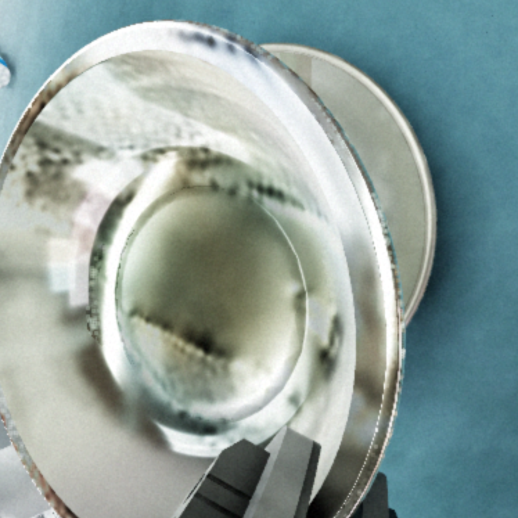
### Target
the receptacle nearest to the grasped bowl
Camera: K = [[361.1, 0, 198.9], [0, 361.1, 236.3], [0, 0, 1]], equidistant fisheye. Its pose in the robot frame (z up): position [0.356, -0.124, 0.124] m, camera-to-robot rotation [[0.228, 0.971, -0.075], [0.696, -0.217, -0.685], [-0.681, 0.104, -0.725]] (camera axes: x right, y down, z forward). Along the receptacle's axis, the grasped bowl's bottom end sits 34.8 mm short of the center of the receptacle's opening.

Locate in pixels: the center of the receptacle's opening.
x=245, y=222
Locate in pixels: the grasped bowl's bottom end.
x=193, y=305
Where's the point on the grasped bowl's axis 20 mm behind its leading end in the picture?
x=144, y=312
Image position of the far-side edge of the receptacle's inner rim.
x=143, y=254
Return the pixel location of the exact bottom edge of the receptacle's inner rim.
x=282, y=386
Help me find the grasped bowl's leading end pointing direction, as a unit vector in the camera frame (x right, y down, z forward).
[0.62, 0.05, 0.78]
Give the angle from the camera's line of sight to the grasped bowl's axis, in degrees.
39.5
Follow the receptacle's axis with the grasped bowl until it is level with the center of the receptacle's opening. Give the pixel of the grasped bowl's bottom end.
x=259, y=282
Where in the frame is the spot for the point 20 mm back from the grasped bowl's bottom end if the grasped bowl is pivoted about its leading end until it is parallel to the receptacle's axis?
x=141, y=322
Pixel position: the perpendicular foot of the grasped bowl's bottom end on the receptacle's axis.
x=177, y=231
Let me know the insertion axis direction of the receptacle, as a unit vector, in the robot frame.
[0.00, 0.00, -1.00]
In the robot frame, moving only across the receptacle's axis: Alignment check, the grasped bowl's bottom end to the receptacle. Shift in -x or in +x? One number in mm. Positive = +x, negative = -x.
-23
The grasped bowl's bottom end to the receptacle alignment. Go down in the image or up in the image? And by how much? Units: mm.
23 mm up
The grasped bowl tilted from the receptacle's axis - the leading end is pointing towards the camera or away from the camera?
Away
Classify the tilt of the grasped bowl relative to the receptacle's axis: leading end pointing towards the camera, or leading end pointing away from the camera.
Away
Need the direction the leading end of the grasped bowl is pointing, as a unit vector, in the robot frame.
[0.14, -0.12, -0.98]
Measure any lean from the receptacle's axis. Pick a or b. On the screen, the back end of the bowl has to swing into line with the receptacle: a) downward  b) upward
a
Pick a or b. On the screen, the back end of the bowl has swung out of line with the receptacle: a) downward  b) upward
b
